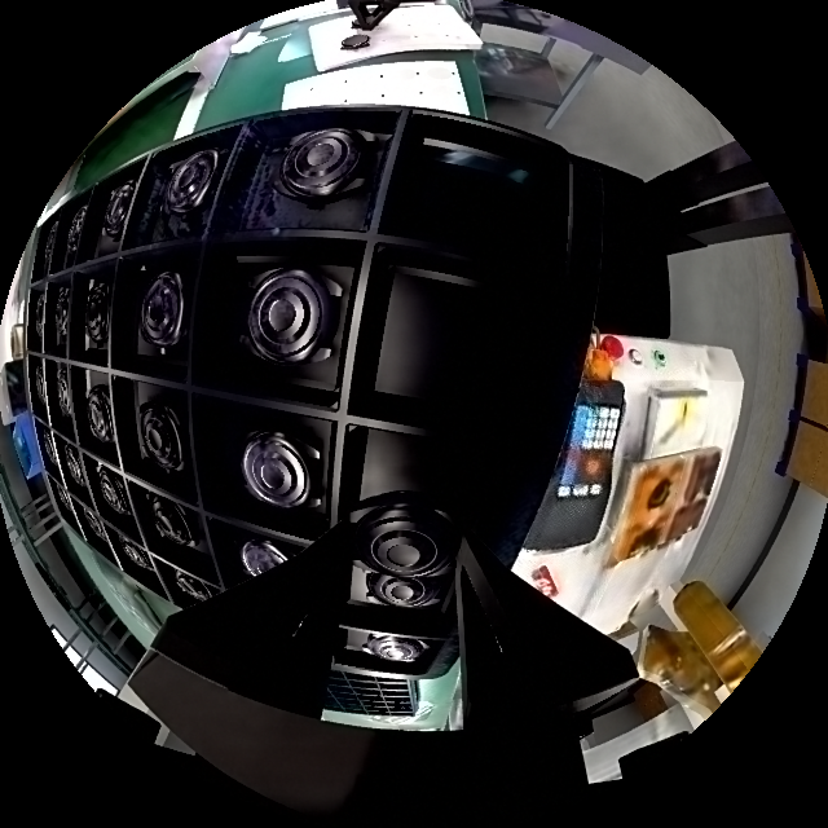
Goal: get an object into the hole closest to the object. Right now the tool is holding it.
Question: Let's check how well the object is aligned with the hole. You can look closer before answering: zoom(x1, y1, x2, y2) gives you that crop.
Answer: zoom(230, 300, 590, 660)
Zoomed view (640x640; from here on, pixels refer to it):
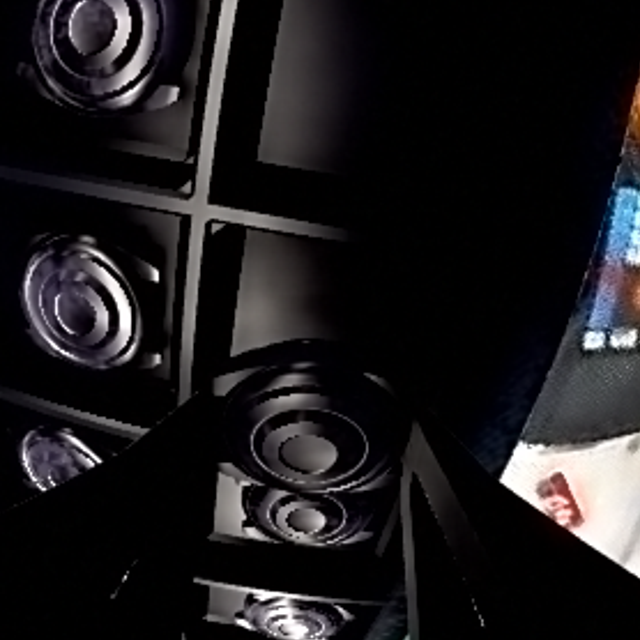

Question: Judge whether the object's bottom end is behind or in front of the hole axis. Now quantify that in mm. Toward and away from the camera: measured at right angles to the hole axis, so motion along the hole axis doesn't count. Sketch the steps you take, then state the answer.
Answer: Leading end at (312, 410), hole at (346, 373)
Gap along the axis ≈ 9.4 mm
Pushed straight in, it lands at (313, 384)
Its miss has a component of 11.4 px away from the viewer
Scale that way ≈ 3.62 px/mm
Offset = 11.4 / 3.62 = 3.1 mm
Answer: 3.1 mm behind

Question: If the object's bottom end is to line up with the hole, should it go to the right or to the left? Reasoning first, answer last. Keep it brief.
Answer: Leading end at (312, 410), hole at (346, 373)
Gap along the axis ≈ 9.4 mm
Pushed straight in, it lands at (313, 384)
Its miss has a component of 32.6 px to the left
Scale that way ≈ 4.49 px/mm
Offset = 32.6 / 4.49 = 7.3 mm
Answer: Right

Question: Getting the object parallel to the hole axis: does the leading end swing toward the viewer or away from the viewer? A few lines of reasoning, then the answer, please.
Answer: Leading end at (312, 410)
10 mm back along its center line: (309, 444)
If it were straight, that would be at (310, 440)
The difference has a component of 4.0 px away from the viewer
At about 3.73 px/mm, that's 4.0 / 3.73 = 1.1 mm
Its back end leans asin(1.1 / 10) = 6° that way, so its leading end points toward the viewer
Answer: Away

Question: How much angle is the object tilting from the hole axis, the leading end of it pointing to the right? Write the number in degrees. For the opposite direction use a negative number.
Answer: 1

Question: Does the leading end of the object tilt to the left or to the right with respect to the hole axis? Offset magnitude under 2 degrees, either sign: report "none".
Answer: none

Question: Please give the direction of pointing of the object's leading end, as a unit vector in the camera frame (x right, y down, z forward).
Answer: [0.03, -0.36, 0.93]
